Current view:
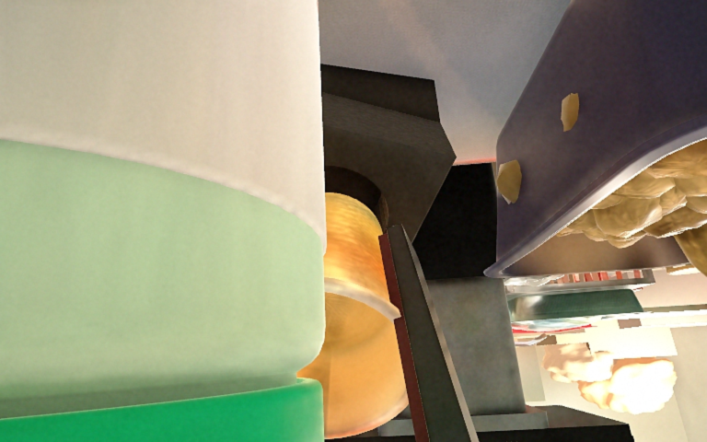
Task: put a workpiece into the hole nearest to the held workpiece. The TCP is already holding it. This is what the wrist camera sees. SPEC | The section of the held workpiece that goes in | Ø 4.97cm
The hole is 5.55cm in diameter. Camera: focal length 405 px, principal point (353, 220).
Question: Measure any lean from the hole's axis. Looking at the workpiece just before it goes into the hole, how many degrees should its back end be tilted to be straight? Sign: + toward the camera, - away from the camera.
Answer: -12°
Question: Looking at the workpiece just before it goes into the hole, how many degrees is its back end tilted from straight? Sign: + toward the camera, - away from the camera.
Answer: +12°
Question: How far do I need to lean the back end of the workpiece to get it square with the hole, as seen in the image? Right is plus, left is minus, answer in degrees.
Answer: 4°
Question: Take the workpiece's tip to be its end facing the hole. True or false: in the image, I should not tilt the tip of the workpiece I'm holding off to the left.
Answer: False
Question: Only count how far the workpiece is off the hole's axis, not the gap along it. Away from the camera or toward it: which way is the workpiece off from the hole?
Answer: away
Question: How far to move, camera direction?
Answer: 4.8 mm toward the camera.
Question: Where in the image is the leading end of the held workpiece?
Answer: (329, 239)
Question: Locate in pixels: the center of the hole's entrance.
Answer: (325, 219)
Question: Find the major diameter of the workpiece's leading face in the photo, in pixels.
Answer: 105 px
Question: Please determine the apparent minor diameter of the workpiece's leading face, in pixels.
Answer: 90 px
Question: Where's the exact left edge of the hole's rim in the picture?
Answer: (261, 219)
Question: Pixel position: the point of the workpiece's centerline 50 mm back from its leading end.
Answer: (319, 318)
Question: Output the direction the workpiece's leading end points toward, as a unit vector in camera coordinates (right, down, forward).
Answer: [0.01, -0.47, 0.88]
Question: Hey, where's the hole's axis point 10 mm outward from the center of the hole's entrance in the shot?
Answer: (325, 234)
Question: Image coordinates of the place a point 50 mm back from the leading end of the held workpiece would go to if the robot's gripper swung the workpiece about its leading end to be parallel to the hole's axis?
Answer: (330, 339)
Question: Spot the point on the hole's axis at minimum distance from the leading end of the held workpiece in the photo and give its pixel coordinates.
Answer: (325, 230)
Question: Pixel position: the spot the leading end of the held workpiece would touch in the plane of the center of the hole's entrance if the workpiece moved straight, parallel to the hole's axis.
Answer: (329, 228)
